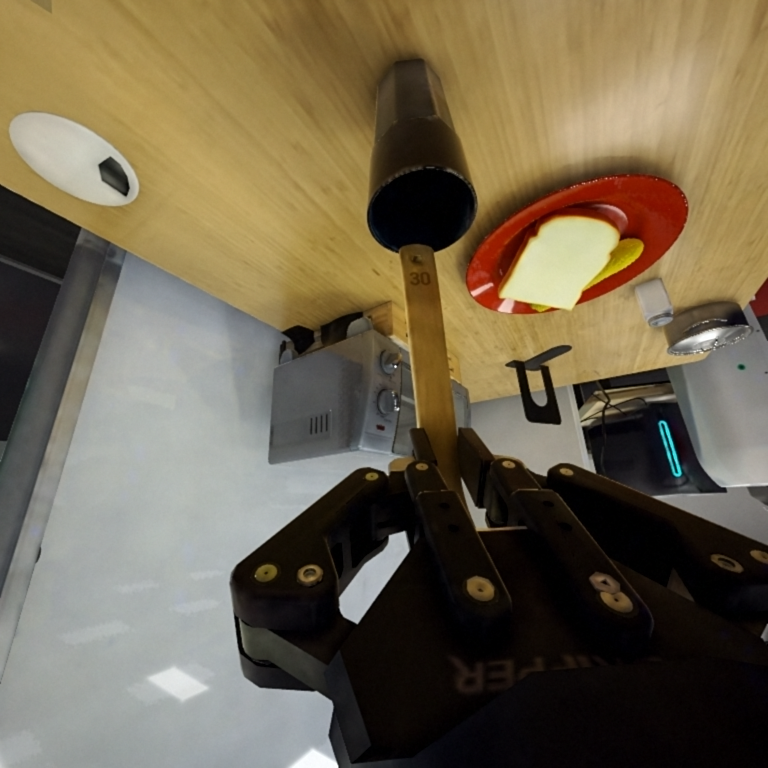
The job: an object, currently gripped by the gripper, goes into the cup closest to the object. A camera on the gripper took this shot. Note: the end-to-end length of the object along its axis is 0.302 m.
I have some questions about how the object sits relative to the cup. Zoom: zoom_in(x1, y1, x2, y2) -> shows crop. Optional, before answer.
zoom_in(320, 120, 570, 370)
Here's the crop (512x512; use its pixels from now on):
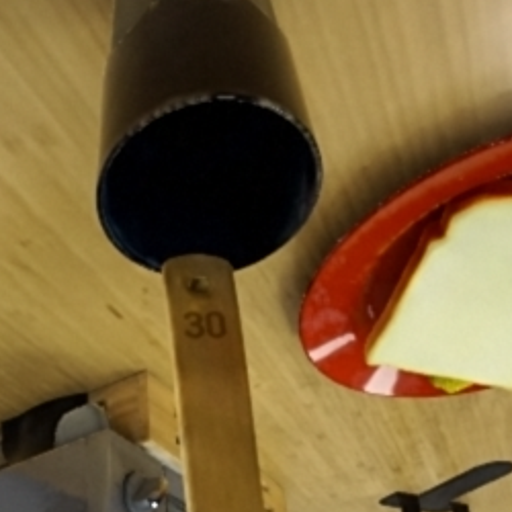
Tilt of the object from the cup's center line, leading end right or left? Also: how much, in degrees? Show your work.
Leading end at [194, 262]
50 mm back along its center line: [207, 374]
If it were straight, that would be at [205, 386]
The difference has a component of 3.0 px right
At about 3.15 px/mm, that's 3.0 / 3.15 = 1.0 mm
Its back end leans asin(1.0 / 50) = 1° that way, so its leading end points left
So: left, 1°
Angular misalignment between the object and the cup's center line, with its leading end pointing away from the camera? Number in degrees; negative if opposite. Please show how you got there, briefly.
Leading end at [194, 262]
50 mm back along its center line: [207, 374]
If it were straight, that would be at [205, 386]
The difference has a component of 11.1 px toward the camera
At about 1.7 px/mm, that's 11.1 / 1.7 = 6.5 mm
Its back end leans asin(6.5 / 50) = 7° that way, so its leading end points away from the camera
So: +7
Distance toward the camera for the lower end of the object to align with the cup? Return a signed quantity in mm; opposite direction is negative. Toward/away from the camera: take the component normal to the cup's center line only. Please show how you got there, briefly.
Leading end at [194, 262], cup at [207, 201]
Gap along the axis ≈ 16.6 mm
Pushed straight in, it lands at [190, 225]
Its miss has a component of 21.0 px away from the camera
Scale that way ≈ 2.19 px/mm
Offset = 21.0 / 2.19 = 9.6 mm
So: +9.6
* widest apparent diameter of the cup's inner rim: 220 px
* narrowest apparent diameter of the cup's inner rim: 168 px
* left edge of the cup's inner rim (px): [103, 218]
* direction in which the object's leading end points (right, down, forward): [-0.04, -0.89, 0.46]
